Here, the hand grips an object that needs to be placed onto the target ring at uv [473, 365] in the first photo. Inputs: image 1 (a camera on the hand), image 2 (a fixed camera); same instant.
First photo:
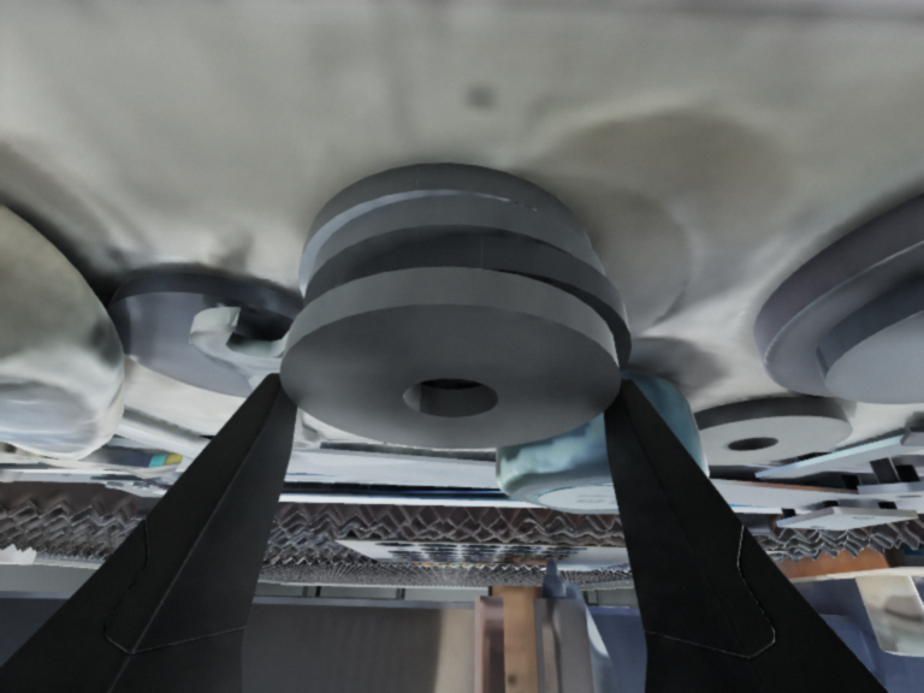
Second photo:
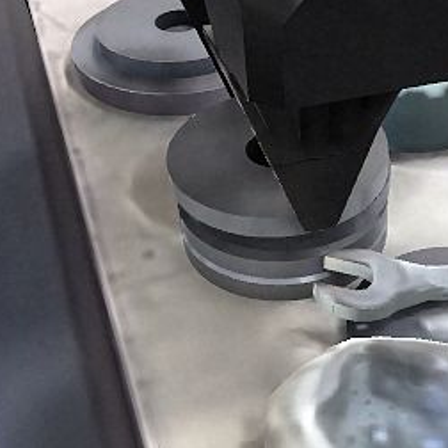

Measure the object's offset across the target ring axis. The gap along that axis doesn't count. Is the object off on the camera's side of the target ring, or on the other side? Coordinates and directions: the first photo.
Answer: the camera's side
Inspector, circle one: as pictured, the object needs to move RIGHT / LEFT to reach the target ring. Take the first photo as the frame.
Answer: Right
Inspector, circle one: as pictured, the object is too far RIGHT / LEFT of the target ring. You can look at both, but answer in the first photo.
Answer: Left
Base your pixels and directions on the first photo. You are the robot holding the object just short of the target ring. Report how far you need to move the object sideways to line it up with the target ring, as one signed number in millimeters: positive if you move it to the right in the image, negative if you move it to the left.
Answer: +5 mm
